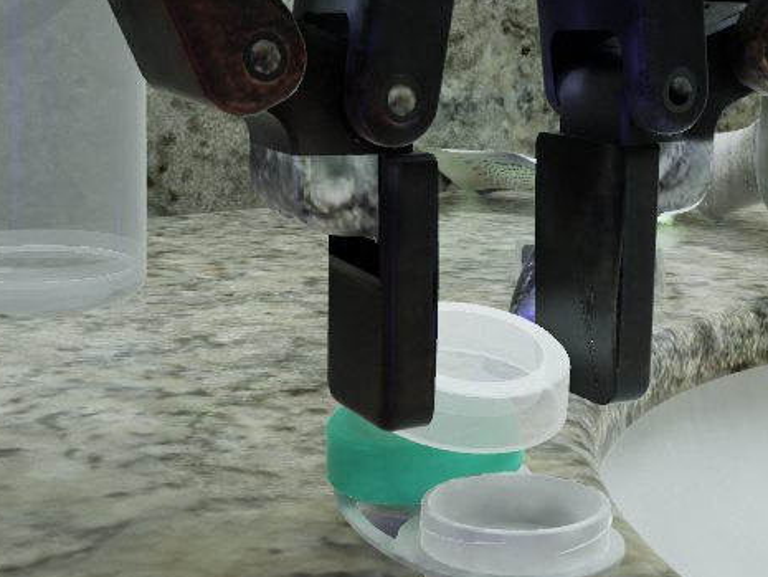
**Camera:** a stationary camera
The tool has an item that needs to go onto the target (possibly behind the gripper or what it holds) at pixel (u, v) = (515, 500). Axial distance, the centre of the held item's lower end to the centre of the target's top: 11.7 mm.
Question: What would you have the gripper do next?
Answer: Swing the item's back end 8 degrees left and 13 degrees farther from the camera, pivoting on its lower end. Move the item 8.2 mm right and 11.8 mm closer to the camera. Then guide it straight on.

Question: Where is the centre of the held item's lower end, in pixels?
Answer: (460, 398)

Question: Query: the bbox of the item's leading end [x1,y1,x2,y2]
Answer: [353, 347, 565, 454]

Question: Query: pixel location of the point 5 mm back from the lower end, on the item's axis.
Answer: (465, 368)

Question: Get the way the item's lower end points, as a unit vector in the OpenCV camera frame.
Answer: [-0.16, 0.91, 0.38]

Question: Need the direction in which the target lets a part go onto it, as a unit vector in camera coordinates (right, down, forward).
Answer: [-0.02, 0.99, 0.16]

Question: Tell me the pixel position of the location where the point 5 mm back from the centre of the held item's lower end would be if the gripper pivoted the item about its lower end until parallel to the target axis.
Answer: (461, 365)

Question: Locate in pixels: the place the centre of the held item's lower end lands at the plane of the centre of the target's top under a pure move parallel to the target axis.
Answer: (460, 474)
